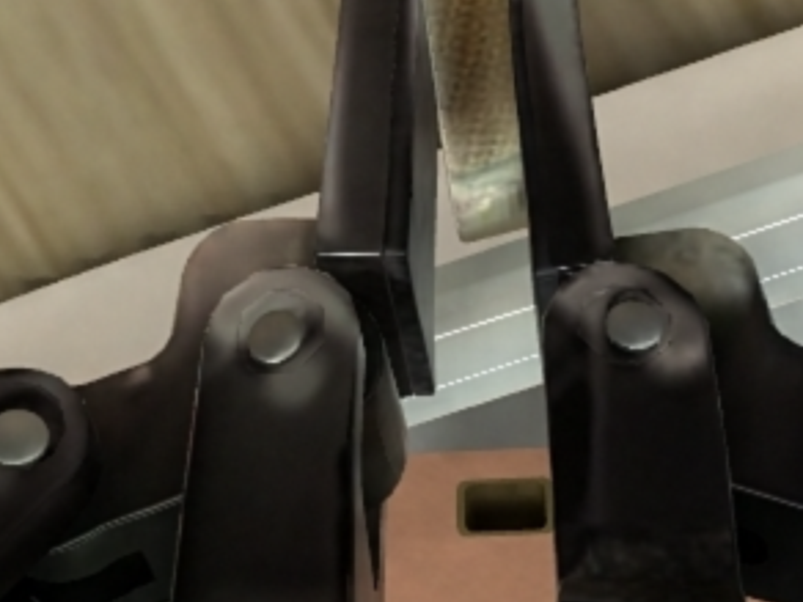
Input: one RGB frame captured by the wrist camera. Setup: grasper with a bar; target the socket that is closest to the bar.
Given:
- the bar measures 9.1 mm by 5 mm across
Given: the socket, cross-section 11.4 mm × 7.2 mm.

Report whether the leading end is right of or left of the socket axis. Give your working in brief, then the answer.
Leading end at (494, 219), socket at (505, 506)
Gap along the axis ≈ 60.1 mm
Pushed straight in, it lands at (519, 521)
Its miss has a component of 12.6 px right
Scale that way ≈ 7.23 px/mm
Offset = 12.6 / 7.23 = 1.7 mm
Final answer: right
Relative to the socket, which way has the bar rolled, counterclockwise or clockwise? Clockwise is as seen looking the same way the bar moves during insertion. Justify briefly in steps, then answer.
Across its leading end, its midline runs from (455, 229) to (532, 209)
Matched to the socket, that would run from (454, 221) to (533, 216)
So it's rolled about 13° counterclockwise
Final answer: counterclockwise
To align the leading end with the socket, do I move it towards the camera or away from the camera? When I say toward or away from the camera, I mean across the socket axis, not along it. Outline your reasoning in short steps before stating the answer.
Leading end at (494, 219), socket at (505, 506)
Gap along the axis ≈ 60.1 mm
Pushed straight in, it lands at (519, 521)
Its miss has a component of 16.0 px towards the camera
Scale that way ≈ 6.73 px/mm
Offset = 16.0 / 6.73 = 2.4 mm
Final answer: away
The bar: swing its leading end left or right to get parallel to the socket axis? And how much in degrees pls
left, 1°
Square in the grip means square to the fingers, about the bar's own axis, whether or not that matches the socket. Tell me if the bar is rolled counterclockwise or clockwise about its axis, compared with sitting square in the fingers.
counterclockwise
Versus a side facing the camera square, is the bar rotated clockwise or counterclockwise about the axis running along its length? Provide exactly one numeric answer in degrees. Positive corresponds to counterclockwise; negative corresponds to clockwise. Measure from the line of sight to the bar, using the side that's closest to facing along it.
9
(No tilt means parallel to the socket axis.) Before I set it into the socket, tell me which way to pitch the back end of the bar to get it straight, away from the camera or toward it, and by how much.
Away from the camera by 8°
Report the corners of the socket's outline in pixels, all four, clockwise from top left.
(464, 484), (544, 481), (547, 529), (464, 532)
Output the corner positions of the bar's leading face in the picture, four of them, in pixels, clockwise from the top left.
(450, 211), (526, 192), (538, 227), (460, 247)
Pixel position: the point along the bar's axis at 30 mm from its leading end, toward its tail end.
(473, 50)
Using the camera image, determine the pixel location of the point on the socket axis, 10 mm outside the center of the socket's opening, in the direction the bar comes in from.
(501, 463)
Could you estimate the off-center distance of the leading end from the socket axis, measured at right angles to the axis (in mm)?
3.0 mm
